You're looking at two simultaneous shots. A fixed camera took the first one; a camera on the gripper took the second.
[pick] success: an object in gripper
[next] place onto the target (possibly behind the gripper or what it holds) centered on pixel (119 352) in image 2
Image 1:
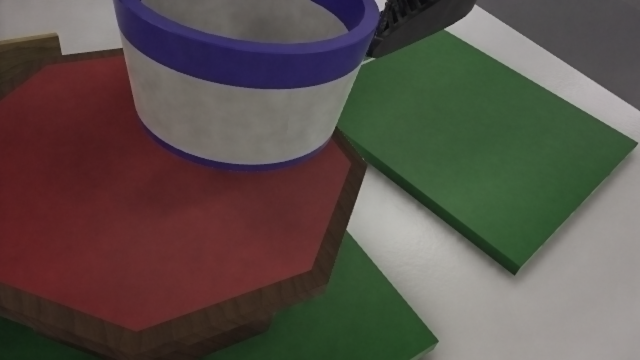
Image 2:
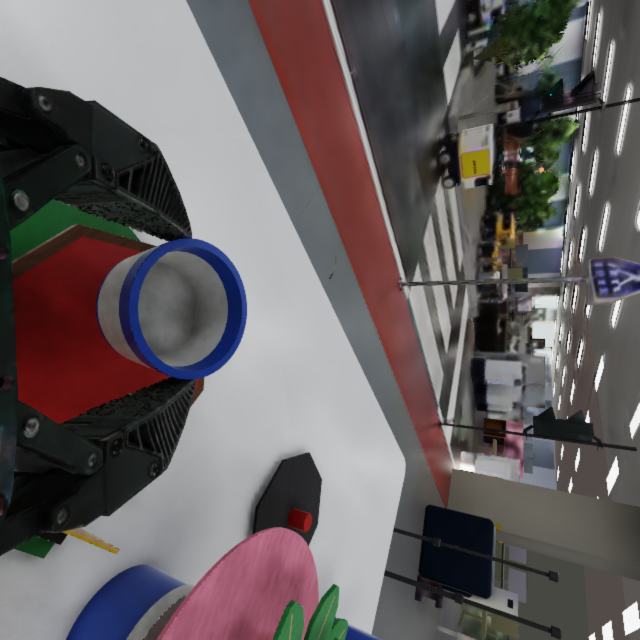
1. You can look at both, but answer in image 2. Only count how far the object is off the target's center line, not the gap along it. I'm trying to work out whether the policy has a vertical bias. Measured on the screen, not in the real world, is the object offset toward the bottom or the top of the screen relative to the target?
Top

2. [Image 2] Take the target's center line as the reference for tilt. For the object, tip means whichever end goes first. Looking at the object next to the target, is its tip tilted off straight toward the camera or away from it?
Its tip is tilted off away from the camera.
